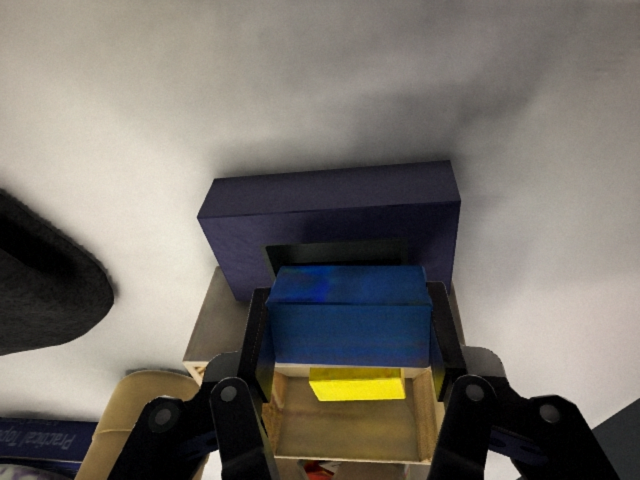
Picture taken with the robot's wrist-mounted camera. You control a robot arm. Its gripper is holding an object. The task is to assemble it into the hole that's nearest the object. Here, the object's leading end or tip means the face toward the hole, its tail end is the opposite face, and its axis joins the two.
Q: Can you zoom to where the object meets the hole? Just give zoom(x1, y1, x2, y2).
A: zoom(120, 140, 460, 480)
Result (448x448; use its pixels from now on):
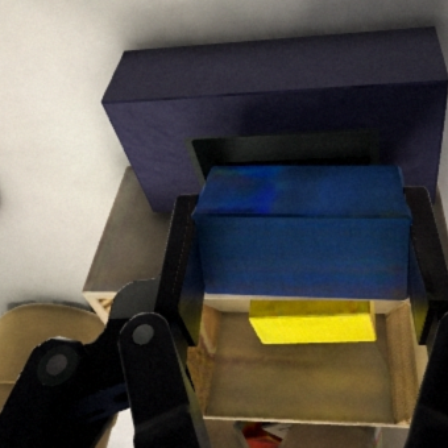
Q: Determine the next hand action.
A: Tilt the object's tail end 2.6° right and 18.2° away from the camera, pivoting on its leading end. Twist it 2.3° counterclockwise, as seen from its tail end. Shift the object 0.79 cm left. Then guide it straight in.
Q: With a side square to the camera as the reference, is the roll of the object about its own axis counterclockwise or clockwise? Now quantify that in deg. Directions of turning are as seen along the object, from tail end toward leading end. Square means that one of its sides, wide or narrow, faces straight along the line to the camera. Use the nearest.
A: 6.8° counterclockwise
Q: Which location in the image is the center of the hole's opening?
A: x=284, y=165
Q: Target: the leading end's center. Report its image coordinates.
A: x=305, y=203
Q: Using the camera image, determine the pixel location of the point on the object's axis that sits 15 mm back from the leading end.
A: x=303, y=231
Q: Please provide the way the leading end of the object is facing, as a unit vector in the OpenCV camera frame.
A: [0.13, -0.43, 0.89]
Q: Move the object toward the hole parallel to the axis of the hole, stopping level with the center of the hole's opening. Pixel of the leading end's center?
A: x=306, y=166
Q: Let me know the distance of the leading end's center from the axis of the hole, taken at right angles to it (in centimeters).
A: 0.79
